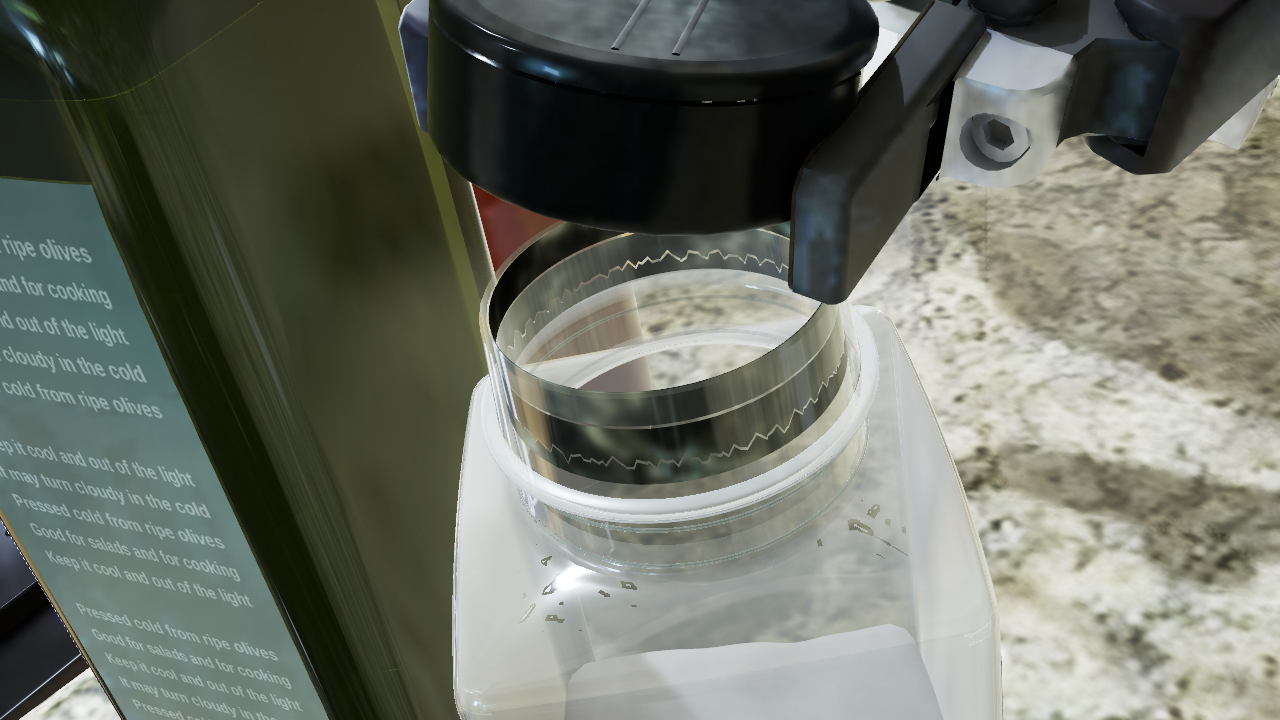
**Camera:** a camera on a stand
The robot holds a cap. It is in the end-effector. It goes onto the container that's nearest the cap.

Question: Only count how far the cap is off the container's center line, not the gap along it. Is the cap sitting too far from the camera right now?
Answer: Yes
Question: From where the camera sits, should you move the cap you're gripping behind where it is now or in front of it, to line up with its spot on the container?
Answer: In front
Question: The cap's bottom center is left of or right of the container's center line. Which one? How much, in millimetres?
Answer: 1.3 mm right
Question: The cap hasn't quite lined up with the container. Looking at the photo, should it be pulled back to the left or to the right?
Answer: It should be pulled back to the left.
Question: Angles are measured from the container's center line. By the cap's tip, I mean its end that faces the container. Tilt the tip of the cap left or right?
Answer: Right
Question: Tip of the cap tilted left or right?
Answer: Left
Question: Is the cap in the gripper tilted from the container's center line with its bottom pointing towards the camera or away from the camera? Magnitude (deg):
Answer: 2 degrees towards
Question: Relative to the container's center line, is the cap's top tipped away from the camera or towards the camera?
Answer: away
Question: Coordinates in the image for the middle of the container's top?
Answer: (657, 279)
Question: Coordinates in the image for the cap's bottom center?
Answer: (641, 135)
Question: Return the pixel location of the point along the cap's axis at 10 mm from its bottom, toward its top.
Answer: (649, 61)
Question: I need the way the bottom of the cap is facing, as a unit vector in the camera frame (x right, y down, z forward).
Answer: [-0.09, 0.83, 0.55]
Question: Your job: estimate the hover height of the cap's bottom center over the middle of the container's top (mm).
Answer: 17.4
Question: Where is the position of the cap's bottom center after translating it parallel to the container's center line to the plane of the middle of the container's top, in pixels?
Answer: (661, 247)
